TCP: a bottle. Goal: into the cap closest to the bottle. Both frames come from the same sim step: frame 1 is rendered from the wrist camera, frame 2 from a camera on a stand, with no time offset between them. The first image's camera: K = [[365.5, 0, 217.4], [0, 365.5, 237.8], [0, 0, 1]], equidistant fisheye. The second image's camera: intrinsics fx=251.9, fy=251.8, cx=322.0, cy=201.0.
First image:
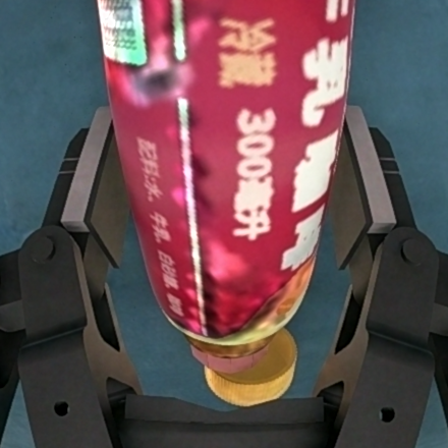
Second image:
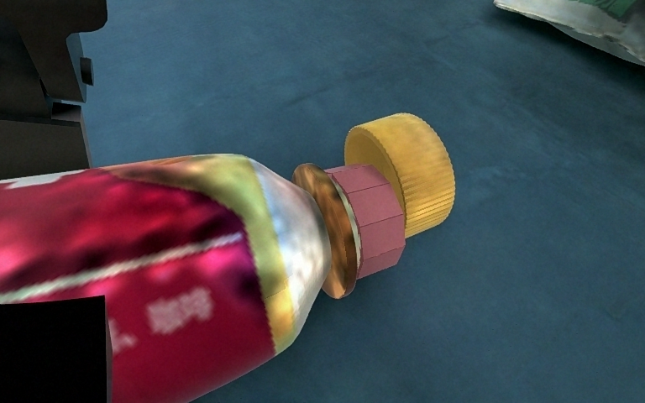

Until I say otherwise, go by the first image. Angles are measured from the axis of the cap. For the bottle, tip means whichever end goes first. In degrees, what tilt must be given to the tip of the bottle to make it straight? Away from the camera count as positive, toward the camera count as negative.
-11°

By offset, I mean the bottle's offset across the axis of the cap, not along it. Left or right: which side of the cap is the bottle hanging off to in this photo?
left

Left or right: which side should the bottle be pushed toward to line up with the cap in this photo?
right

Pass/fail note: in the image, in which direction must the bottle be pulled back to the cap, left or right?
Right

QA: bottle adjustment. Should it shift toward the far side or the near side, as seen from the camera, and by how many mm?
Near side, 1.6 mm
